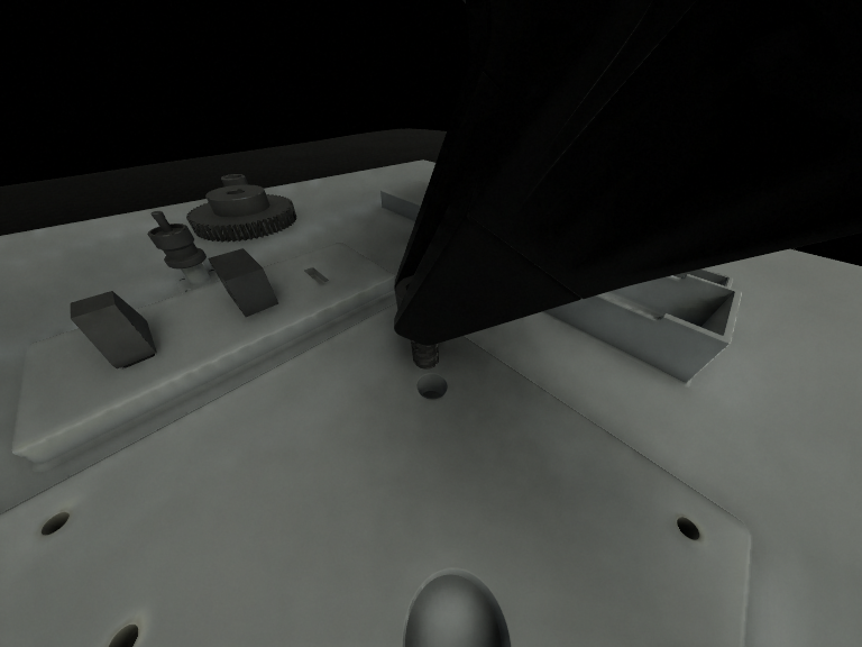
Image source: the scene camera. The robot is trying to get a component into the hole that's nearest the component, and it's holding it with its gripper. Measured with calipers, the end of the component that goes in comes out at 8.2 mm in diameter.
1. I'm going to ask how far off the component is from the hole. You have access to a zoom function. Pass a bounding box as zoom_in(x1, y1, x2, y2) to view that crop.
zoom_in(370, 310, 490, 430)
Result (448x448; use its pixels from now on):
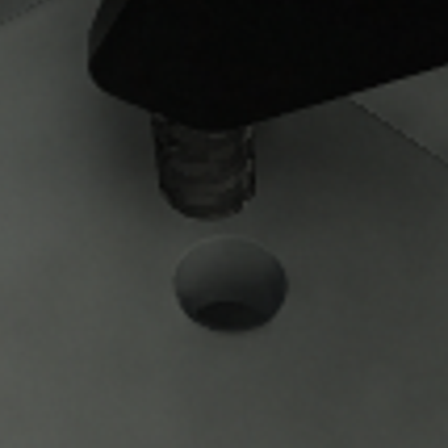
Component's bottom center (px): x=207, y=185
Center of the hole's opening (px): x=230, y=281
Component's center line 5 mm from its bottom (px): x=204, y=145
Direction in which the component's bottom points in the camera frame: [0.04, 0.75, 0.66]
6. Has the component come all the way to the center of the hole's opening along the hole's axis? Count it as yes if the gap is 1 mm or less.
Yes
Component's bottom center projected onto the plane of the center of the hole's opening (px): x=207, y=188
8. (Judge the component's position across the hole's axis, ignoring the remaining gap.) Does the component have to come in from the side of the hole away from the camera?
Yes
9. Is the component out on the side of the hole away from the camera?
Yes
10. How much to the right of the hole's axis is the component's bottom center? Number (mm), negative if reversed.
-2
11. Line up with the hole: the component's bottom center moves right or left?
Right
